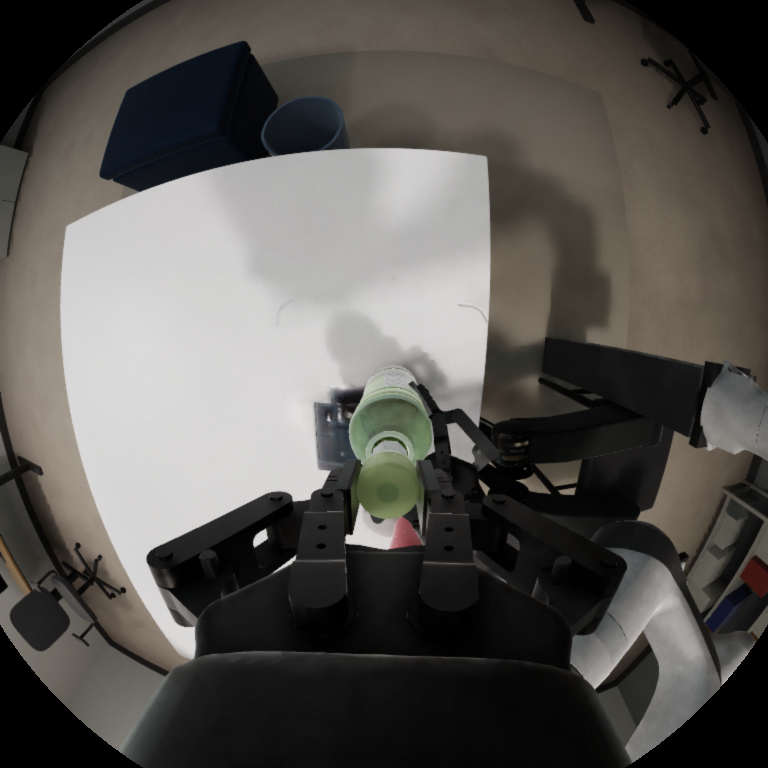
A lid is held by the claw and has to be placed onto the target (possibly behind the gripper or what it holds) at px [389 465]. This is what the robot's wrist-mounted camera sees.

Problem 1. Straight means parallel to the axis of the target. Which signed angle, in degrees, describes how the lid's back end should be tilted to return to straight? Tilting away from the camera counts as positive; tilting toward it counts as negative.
+7.7°

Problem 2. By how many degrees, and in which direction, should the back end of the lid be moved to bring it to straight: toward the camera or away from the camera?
7.7°, away from the camera

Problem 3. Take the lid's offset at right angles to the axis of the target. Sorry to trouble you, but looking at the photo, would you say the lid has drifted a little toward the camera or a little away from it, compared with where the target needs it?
toward

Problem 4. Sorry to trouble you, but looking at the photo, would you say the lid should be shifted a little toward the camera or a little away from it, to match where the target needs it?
away
